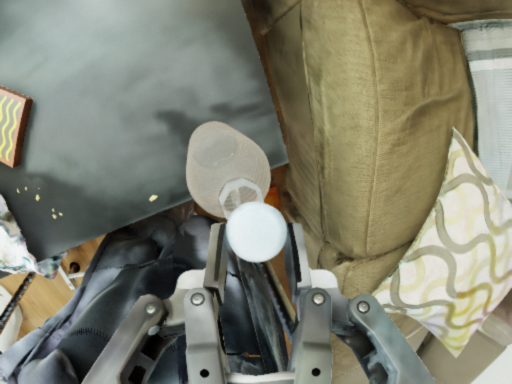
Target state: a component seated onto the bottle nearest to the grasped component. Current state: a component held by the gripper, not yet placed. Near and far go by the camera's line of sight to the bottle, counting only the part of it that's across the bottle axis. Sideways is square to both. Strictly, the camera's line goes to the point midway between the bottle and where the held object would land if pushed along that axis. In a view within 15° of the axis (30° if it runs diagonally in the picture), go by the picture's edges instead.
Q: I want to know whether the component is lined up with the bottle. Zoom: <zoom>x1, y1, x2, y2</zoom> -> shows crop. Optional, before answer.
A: <zoom>220, 170, 330, 280</zoom>
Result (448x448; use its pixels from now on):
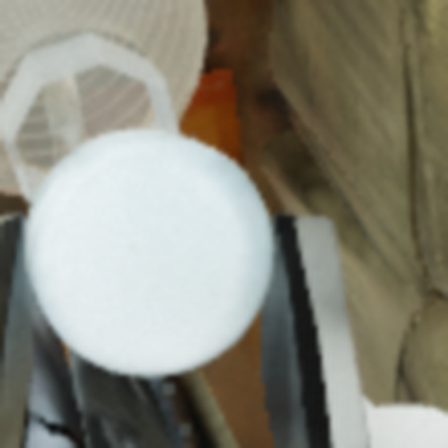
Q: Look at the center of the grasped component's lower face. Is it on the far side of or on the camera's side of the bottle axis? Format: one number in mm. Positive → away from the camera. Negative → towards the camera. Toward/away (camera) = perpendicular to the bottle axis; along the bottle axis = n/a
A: 11.8
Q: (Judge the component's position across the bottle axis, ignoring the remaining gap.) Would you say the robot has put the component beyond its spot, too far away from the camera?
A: Yes
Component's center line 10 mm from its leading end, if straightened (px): (156, 281)
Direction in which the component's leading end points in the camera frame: [-0.22, -0.03, 0.97]
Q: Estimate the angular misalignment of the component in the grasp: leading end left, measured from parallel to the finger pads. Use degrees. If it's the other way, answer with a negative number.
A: 12
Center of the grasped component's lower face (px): (137, 242)
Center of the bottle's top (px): (94, 141)
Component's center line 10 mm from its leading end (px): (154, 256)
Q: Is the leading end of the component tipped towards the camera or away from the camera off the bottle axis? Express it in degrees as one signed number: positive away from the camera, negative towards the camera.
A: 18
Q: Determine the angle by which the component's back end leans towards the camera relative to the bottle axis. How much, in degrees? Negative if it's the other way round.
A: 18
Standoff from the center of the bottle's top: 8.6 mm
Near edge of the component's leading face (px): (85, 141)
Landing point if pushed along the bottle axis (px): (123, 211)
